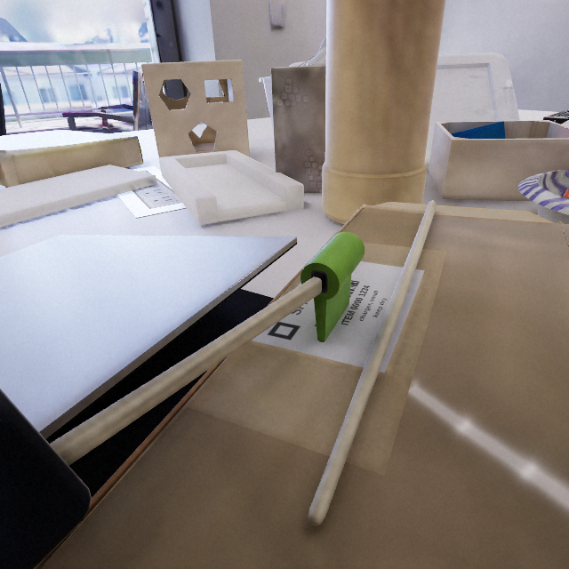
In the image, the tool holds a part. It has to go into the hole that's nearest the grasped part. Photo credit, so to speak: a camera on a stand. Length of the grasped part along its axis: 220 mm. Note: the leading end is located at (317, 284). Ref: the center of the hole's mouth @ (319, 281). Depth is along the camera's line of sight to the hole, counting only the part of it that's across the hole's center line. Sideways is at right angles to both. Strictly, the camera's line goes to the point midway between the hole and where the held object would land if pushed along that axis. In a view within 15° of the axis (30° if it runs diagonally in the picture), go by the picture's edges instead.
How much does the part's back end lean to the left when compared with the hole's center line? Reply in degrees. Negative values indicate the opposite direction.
11.4
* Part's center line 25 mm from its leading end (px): (266, 317)
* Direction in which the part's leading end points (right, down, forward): [0.62, -0.36, 0.69]
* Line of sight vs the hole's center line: 36.0°
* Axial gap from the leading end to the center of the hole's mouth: 2 mm
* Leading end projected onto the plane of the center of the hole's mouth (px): (319, 282)
